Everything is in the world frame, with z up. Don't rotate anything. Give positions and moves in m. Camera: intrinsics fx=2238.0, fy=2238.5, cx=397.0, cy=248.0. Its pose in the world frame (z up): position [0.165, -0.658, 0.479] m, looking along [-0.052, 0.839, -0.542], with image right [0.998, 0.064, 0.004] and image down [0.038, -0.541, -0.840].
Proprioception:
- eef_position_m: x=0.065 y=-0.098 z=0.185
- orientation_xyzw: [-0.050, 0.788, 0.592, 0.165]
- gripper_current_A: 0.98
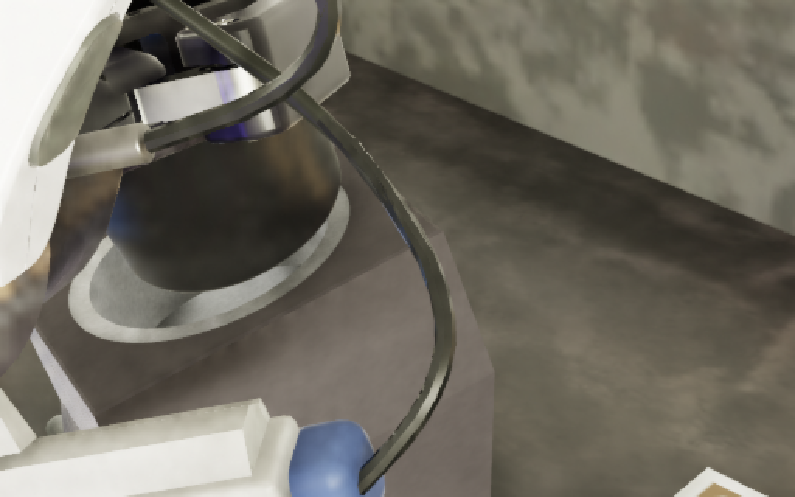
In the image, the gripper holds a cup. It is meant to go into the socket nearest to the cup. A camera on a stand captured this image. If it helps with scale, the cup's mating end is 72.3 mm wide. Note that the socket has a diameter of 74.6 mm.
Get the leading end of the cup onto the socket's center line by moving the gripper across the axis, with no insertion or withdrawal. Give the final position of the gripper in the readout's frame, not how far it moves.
x=0.056 y=-0.106 z=0.182
